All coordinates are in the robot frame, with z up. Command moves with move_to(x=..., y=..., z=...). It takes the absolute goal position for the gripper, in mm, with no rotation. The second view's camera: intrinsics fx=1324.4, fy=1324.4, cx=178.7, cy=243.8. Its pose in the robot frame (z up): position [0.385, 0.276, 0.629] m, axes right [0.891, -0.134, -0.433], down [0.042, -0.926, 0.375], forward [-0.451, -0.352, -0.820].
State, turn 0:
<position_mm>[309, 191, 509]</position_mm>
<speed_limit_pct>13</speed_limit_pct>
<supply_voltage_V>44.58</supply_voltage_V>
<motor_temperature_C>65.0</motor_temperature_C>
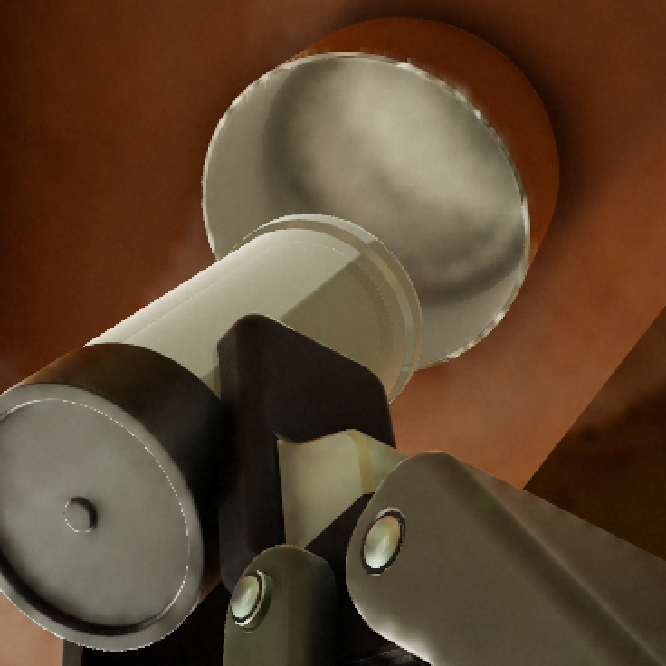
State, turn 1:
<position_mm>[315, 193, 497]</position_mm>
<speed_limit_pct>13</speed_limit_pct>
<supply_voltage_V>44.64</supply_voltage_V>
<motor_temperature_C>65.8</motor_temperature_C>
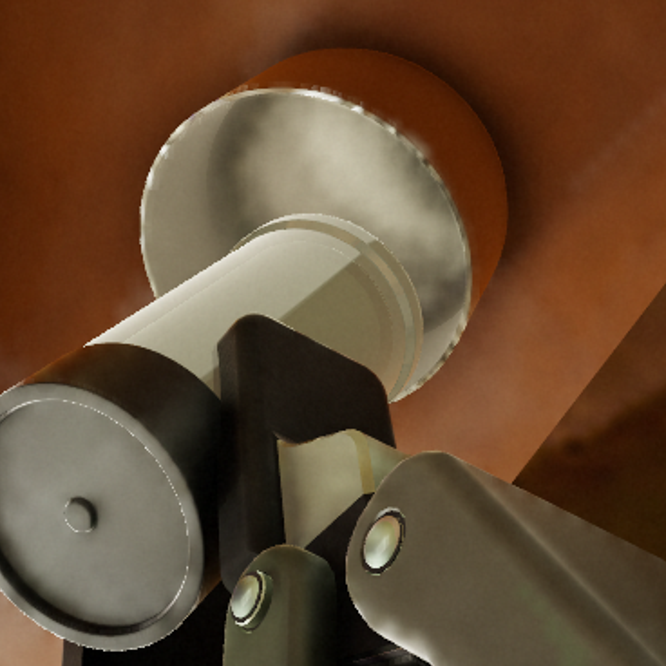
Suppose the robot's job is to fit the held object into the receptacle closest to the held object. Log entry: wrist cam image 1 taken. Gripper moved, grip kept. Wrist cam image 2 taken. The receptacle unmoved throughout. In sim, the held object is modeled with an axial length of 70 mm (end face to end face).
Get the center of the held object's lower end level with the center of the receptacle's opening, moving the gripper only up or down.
move_to(x=315, y=193, z=494)
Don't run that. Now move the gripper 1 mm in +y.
move_to(x=315, y=194, z=497)
